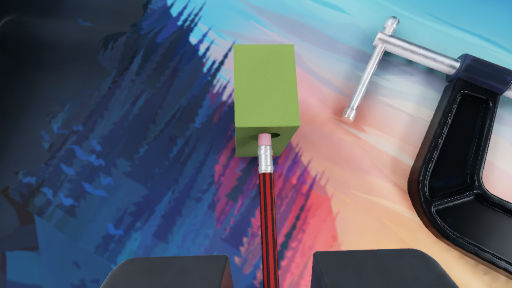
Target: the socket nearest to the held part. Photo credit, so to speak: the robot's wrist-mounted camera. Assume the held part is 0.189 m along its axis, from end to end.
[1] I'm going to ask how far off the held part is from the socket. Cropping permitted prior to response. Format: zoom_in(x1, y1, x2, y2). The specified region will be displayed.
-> zoom_in(210, 100, 310, 200)
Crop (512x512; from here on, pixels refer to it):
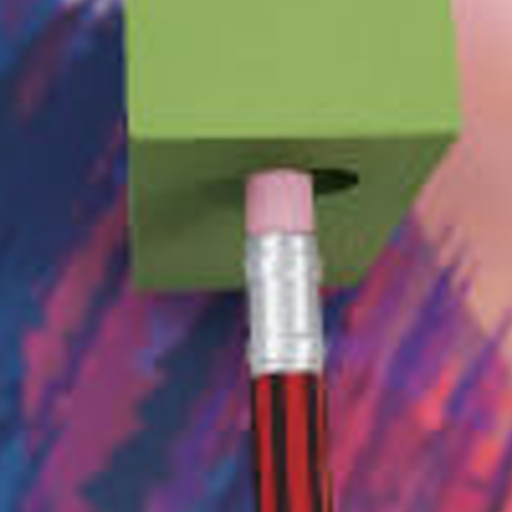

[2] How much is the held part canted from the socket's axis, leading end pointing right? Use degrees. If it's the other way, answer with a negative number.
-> 0

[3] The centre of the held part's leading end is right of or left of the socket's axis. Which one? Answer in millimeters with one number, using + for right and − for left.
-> -3.3

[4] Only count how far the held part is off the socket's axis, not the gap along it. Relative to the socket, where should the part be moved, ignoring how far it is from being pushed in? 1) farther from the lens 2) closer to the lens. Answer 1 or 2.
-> 1

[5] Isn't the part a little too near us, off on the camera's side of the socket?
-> Yes

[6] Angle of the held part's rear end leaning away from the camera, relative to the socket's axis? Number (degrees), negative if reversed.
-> 3

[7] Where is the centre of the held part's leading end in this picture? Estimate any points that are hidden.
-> (278, 175)

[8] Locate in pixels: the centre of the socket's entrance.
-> (308, 182)

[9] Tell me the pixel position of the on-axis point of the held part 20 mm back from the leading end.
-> (286, 356)

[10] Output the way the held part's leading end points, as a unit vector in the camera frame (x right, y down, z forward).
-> [-0.04, -0.98, 0.20]

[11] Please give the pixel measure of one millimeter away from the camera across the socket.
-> 2.4

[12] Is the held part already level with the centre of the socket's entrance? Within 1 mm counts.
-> Yes

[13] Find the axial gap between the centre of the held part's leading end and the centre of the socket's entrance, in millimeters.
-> 0.9

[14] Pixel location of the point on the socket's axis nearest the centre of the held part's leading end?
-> (308, 189)

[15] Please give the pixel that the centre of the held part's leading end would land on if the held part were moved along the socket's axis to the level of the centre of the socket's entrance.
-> (278, 168)

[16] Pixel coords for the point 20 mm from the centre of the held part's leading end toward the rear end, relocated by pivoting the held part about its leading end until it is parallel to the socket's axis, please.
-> (287, 355)

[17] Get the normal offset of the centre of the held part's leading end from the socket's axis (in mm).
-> 7.0
